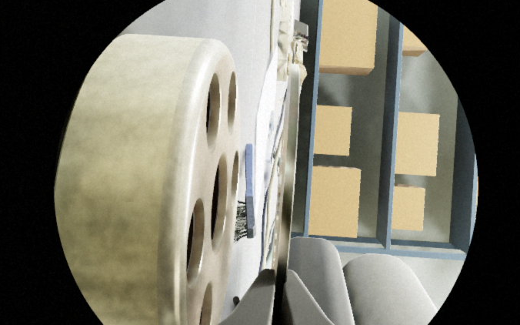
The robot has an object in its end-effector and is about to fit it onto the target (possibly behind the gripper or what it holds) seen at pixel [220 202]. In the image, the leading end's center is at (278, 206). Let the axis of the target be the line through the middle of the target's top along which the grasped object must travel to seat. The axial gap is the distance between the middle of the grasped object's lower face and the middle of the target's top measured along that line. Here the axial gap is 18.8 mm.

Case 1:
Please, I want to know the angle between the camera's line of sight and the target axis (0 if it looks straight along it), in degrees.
82°
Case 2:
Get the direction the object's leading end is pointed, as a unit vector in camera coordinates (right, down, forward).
[-1.00, -0.08, -0.03]
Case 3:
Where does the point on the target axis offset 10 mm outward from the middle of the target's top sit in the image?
(251, 204)
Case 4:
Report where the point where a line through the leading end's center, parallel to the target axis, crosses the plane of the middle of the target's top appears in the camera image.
(220, 202)
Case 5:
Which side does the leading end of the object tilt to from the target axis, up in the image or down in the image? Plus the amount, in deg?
up, 1°
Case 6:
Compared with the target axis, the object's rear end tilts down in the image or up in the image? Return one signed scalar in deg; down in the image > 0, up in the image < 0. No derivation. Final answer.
1
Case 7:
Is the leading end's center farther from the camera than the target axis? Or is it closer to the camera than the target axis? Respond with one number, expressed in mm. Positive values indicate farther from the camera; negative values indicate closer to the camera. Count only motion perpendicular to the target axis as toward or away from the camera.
-1
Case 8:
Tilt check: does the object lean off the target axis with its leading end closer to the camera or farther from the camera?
closer
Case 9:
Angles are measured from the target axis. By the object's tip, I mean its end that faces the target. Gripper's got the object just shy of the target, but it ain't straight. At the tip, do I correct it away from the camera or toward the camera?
Away
